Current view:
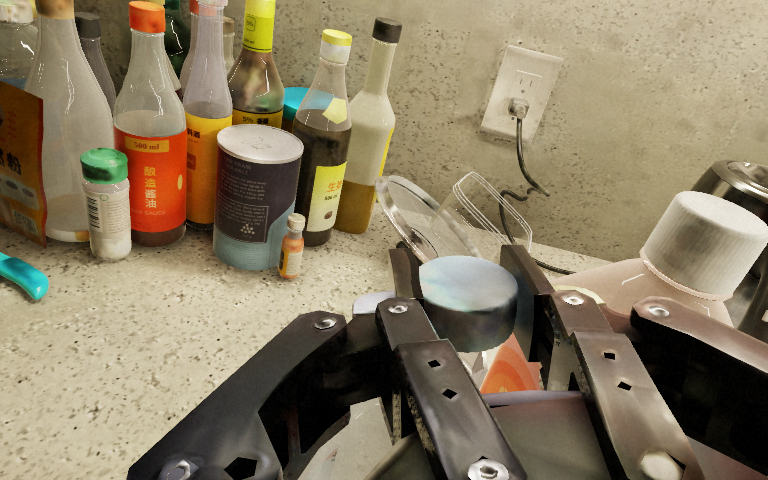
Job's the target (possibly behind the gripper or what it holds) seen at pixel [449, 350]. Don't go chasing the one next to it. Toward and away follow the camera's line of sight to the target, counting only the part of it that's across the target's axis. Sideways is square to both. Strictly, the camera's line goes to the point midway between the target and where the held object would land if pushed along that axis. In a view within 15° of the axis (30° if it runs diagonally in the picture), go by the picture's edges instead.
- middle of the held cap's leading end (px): (460, 319)
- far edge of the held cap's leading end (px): (471, 291)
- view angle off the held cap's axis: 54 degrees
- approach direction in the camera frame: [-0.21, 0.82, 0.53]
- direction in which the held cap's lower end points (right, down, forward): [0.00, 0.88, 0.47]
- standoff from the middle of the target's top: 13.4 mm
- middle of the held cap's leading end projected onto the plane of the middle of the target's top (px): (448, 349)
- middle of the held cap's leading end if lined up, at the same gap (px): (461, 320)
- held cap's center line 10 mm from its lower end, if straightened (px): (470, 294)

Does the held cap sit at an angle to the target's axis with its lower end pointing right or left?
right

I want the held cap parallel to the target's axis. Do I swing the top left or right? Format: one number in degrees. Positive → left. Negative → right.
-13
